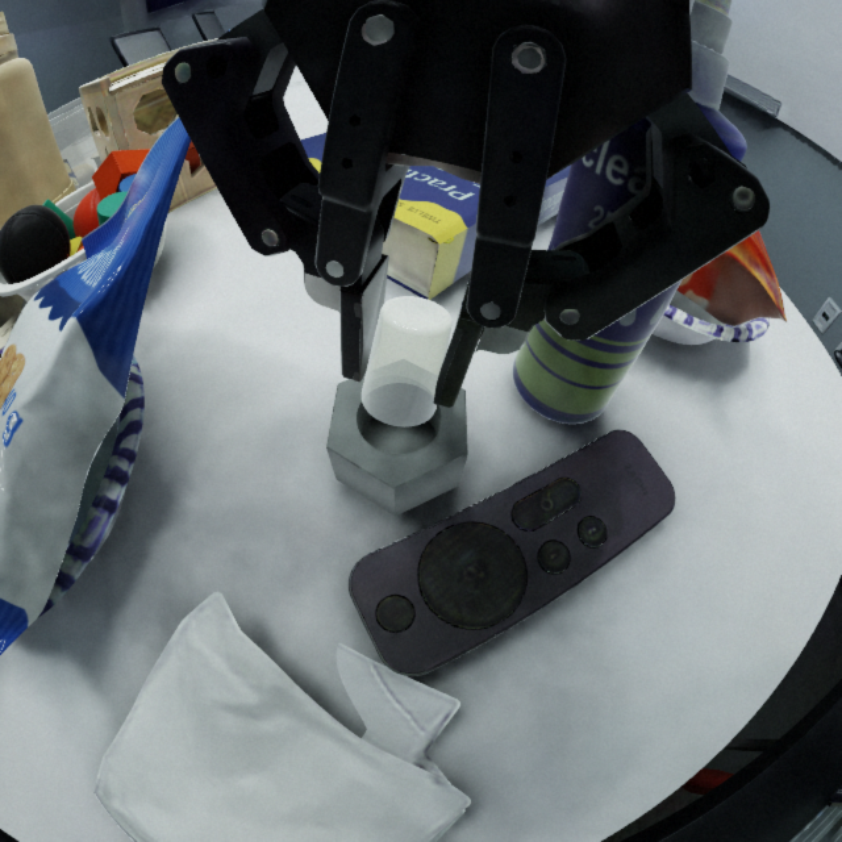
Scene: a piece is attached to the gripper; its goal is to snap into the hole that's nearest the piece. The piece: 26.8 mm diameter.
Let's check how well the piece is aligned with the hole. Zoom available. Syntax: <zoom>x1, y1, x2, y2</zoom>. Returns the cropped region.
<zoom>280, 280, 540, 540</zoom>
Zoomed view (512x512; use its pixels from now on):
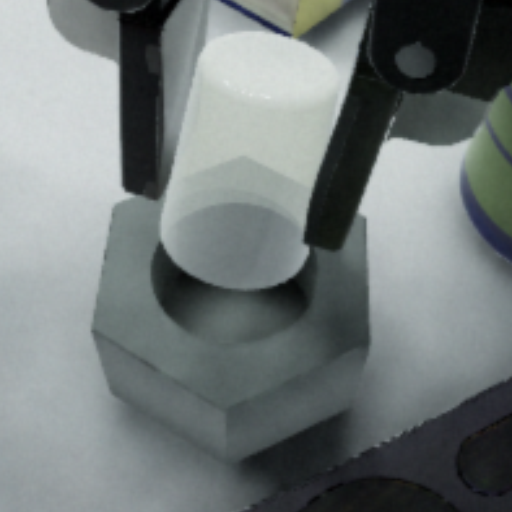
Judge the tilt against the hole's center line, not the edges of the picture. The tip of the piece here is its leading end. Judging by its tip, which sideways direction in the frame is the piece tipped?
Left
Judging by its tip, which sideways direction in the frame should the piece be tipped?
Right
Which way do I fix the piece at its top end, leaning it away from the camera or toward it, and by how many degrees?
Toward the camera, 12°
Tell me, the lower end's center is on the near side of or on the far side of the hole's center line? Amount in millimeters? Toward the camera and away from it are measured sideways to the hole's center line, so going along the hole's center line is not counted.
3.0 mm to the far side
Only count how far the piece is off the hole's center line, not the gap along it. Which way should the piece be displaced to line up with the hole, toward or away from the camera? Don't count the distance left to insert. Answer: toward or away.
toward
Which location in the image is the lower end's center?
(234, 235)
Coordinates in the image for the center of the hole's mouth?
(234, 269)
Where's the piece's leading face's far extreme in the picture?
(232, 188)
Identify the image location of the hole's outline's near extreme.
(234, 343)
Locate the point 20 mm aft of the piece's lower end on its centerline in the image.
(253, 145)
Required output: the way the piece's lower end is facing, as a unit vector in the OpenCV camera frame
[-0.19, 0.70, 0.69]
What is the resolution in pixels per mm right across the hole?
5.5
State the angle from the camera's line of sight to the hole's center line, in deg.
34
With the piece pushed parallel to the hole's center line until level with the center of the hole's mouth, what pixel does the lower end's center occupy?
(234, 255)
